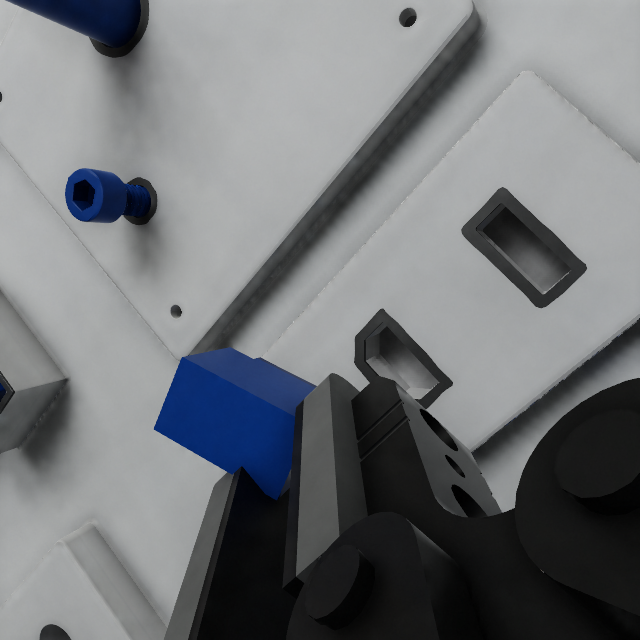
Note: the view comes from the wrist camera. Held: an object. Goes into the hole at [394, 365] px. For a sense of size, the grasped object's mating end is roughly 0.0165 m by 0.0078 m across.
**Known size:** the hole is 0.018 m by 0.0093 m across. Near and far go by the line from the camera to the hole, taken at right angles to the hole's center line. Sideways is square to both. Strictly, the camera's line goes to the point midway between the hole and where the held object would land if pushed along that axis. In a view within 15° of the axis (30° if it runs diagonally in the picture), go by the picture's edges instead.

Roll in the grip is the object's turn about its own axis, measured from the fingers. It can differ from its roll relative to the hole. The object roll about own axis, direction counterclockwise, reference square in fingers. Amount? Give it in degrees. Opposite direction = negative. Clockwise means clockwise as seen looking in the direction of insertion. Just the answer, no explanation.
+21.9
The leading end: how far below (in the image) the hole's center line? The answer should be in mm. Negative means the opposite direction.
-5.4
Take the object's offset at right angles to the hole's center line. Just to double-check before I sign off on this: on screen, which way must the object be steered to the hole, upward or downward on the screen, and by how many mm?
Downward, 5.4 mm
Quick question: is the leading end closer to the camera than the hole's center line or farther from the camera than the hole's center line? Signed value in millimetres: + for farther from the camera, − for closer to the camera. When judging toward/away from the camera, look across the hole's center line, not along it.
+8.9
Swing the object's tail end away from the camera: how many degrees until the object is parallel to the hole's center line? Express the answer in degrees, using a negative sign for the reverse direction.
+9.4
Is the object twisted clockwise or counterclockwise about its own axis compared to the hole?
Counterclockwise
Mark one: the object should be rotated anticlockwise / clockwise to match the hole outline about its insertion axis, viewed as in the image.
clockwise
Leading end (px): (289, 395)
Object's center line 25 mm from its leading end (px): (230, 425)
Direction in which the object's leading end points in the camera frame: [0.28, -0.04, 0.96]
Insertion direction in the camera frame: [0.41, -0.12, 0.90]
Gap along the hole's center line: 31.5 mm
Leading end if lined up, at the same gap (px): (342, 400)
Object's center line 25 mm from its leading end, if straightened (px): (208, 437)
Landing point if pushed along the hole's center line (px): (351, 363)
